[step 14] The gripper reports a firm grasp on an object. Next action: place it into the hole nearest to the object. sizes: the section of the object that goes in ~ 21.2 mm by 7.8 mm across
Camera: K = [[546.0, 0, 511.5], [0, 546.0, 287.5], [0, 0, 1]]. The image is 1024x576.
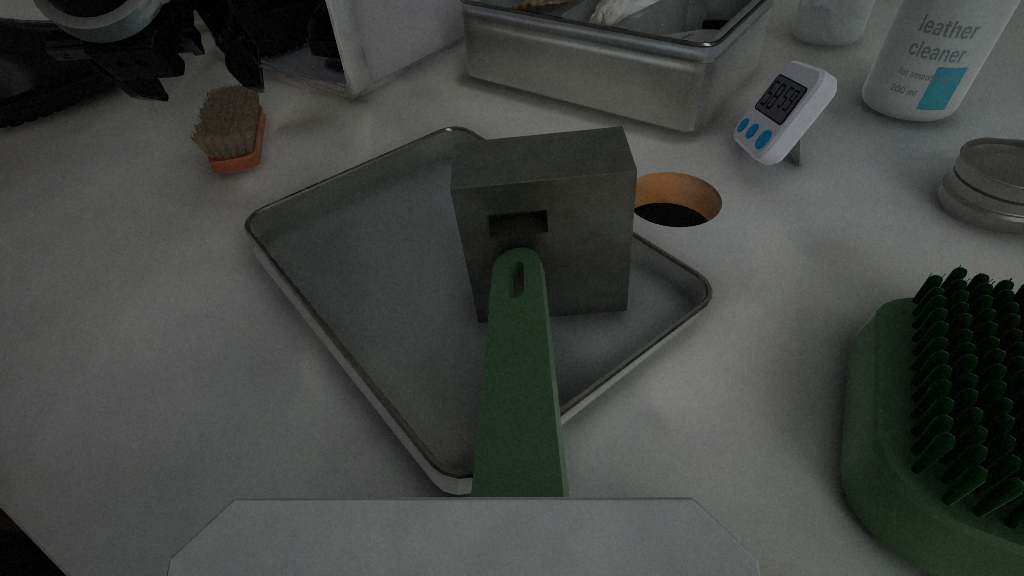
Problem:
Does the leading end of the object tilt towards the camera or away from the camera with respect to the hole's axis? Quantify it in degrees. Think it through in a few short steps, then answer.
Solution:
If it were straight, the object would be seen about 41° from end-on
It's seen about 46° from end-on
Its back end leans 46 - 41 = 5° away from the camera, so its leading end points towards the camera
=> 5° towards

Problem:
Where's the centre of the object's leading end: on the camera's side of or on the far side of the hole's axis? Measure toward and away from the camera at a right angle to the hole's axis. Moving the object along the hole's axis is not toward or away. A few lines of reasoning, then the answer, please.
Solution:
Leading end at (518, 253), hole at (517, 224)
Gap along the axis ≈ 2.3 mm
Pushed straight in, it lands at (518, 250)
Its miss has a component of 26.5 px away from the camera
Scale that way ≈ 1.8 px/mm
Offset = 26.5 / 1.8 = 14.7 mm
=> Far side

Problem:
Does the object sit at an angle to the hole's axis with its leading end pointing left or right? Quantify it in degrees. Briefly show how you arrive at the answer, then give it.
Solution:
Leading end at (518, 253)
50 mm back along its center line: (518, 349)
If it were straight, that would be at (522, 341)
The difference has a component of 4.0 px left
At about 2.66 px/mm, that's 4.0 / 2.66 = 1.5 mm
Its back end leans asin(1.5 / 50) = 2° that way, so its leading end points right
=> 2° right

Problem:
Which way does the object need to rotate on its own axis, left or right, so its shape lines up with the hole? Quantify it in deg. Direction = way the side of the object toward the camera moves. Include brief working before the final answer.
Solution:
Across its leading end, its midline runs from (506, 256) to (529, 251)
Matched to the hole, that would run from (506, 254) to (530, 253)
So it's rolled about 11° left
=> 11° right
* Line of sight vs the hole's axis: 38°
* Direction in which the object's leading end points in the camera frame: [0.00, -0.76, 0.65]
